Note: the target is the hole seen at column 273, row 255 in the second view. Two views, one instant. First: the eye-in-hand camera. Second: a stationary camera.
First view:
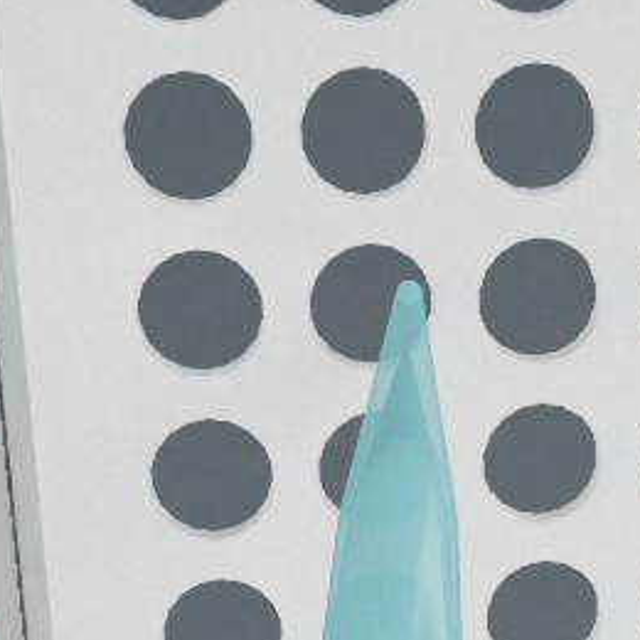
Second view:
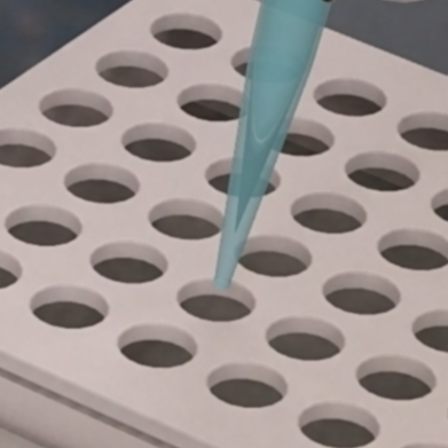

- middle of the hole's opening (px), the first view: [540, 300]
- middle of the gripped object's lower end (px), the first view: [409, 292]
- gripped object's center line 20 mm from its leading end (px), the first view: [402, 429]
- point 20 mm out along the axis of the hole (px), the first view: [593, 368]
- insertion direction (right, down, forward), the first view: [-0.17, -0.38, 0.91]
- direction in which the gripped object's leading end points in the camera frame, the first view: [-0.05, -0.55, 0.83]
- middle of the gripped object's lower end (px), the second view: [221, 284]
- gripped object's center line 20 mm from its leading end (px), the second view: [258, 141]
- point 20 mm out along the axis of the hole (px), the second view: [292, 85]
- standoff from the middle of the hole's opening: 0.3 mm
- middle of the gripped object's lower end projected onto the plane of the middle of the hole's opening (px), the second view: [221, 286]
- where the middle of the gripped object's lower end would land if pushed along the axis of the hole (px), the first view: [408, 291]

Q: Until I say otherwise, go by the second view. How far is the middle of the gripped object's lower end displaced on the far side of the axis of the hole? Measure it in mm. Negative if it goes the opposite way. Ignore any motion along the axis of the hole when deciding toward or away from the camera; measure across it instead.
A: -6.8

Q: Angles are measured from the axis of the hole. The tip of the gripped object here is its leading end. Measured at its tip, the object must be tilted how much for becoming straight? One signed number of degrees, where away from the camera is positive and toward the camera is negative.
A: -12°

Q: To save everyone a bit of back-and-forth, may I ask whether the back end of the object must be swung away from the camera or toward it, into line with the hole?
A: Away

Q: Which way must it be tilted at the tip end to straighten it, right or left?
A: right

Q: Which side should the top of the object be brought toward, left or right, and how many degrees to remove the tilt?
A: Left, 6°

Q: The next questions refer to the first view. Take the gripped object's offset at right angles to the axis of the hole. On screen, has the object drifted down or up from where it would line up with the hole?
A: Up
